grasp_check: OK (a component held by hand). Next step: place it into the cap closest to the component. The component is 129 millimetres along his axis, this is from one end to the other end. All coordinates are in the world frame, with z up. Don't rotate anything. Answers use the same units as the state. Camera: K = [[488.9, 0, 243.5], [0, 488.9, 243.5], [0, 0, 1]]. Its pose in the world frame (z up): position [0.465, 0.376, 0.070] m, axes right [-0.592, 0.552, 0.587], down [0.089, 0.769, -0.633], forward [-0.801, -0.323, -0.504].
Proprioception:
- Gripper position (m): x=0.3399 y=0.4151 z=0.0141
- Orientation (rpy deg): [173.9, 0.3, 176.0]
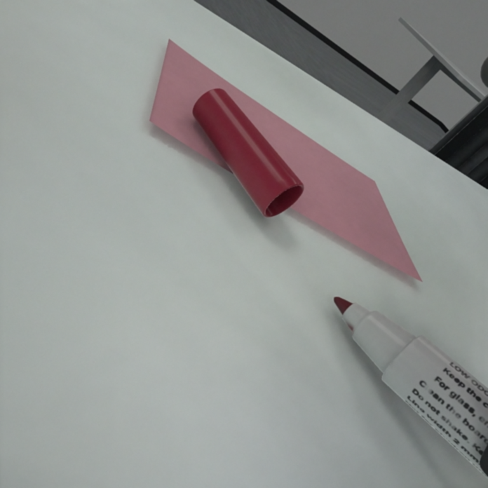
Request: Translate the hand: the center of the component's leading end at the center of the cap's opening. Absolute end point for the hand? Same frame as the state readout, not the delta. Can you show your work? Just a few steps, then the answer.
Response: Now at x=0.3399 y=0.4151 z=0.0141
Move by x=-0.0004 y=-0.0321 z=0.0062
x: 0.3399 - 0.0004 = 0.3395
y: 0.4151 - 0.0321 = 0.3830
z: 0.0141 + 0.0062 = 0.0203
Final answer: x=0.3395 y=0.3830 z=0.0203
